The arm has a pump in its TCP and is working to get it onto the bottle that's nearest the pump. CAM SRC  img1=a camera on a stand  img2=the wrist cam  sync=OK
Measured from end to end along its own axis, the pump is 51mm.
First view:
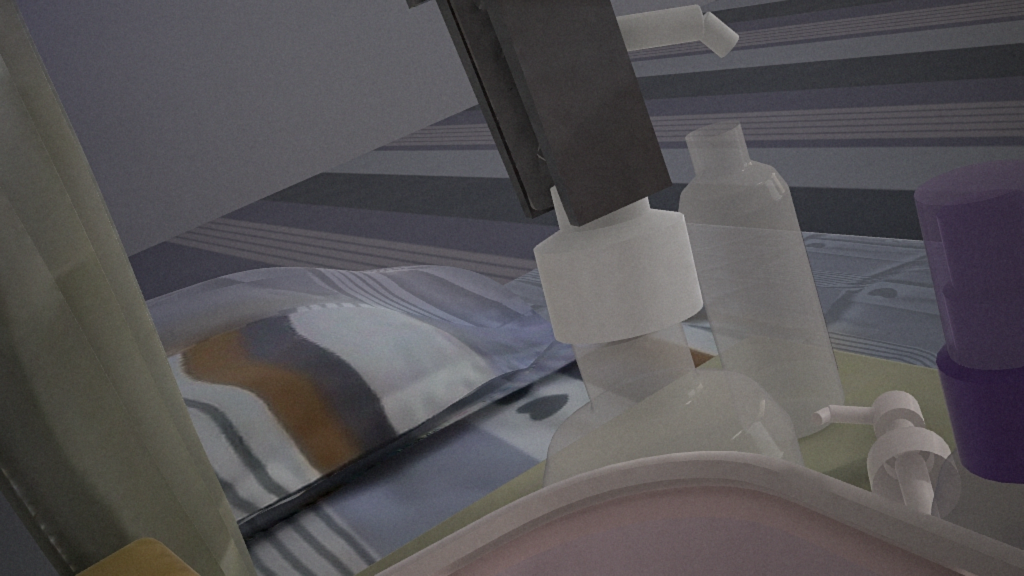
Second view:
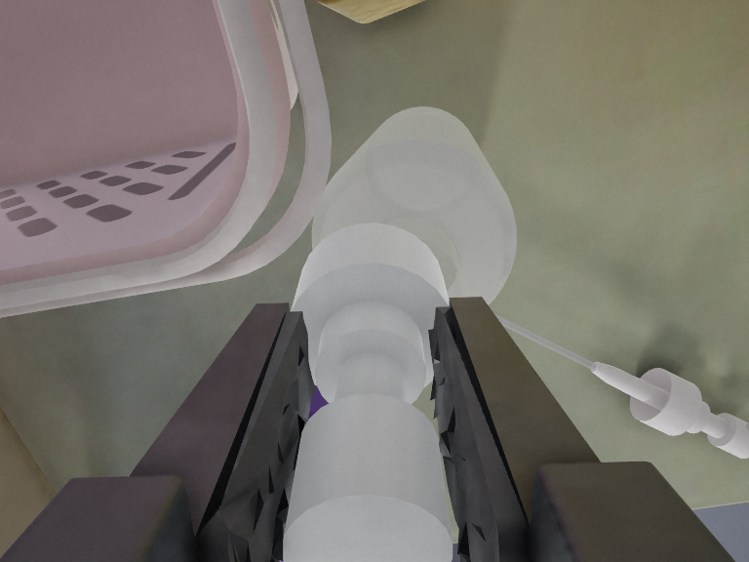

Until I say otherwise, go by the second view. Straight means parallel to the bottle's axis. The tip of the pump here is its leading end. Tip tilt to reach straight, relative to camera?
7° away from the camera.
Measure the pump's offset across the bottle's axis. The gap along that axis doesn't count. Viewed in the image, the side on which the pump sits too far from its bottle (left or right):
Left
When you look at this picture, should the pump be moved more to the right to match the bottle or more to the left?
right
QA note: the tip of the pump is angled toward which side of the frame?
Left
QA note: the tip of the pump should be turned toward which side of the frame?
Right
